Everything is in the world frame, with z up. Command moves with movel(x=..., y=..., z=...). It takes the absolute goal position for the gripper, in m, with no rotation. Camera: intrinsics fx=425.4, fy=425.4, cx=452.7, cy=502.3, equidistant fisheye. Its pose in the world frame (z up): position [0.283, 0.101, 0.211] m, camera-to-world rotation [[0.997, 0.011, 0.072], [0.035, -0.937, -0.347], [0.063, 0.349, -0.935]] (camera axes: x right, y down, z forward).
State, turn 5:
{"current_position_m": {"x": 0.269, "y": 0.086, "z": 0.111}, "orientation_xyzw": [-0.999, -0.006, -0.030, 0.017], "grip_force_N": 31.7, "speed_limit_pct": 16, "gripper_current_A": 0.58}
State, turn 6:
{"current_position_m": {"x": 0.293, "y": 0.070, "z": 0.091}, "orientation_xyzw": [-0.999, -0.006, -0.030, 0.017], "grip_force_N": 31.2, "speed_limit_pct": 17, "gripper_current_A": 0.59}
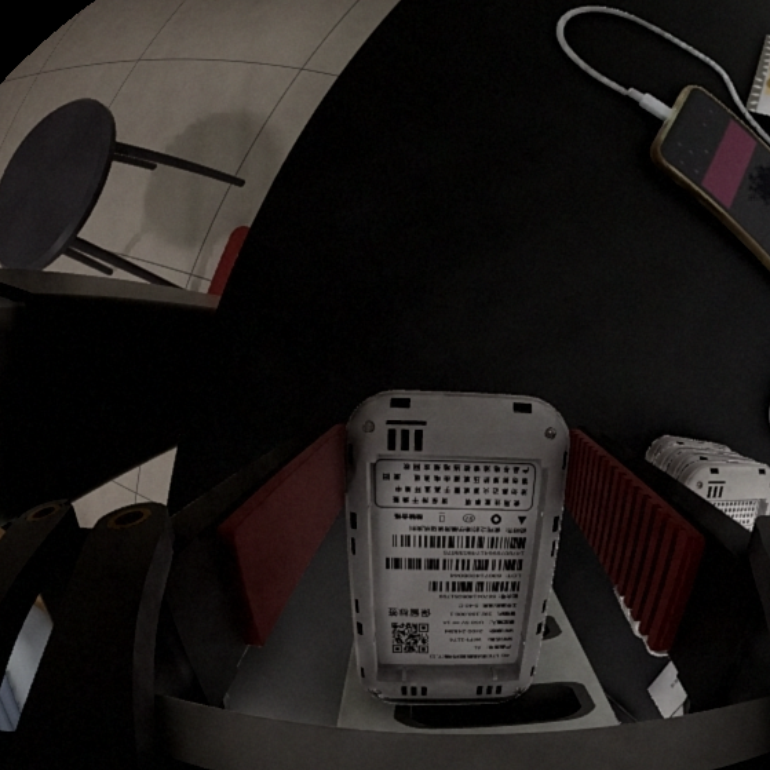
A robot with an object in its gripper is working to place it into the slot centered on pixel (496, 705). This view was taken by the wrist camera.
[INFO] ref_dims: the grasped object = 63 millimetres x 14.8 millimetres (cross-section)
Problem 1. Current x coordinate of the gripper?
0.293

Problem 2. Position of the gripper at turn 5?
{"x": 0.269, "y": 0.086, "z": 0.111}
